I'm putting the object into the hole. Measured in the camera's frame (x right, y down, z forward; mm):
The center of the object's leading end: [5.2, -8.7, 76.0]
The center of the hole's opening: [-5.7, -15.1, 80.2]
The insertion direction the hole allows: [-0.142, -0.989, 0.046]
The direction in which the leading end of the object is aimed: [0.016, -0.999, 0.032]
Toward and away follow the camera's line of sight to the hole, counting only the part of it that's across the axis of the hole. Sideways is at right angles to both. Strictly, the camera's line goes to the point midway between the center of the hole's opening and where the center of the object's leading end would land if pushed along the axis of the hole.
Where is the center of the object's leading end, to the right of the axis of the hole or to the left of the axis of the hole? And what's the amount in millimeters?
10.0 mm right
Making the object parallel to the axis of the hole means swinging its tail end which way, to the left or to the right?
right
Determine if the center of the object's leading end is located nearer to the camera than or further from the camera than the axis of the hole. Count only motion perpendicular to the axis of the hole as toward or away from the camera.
nearer
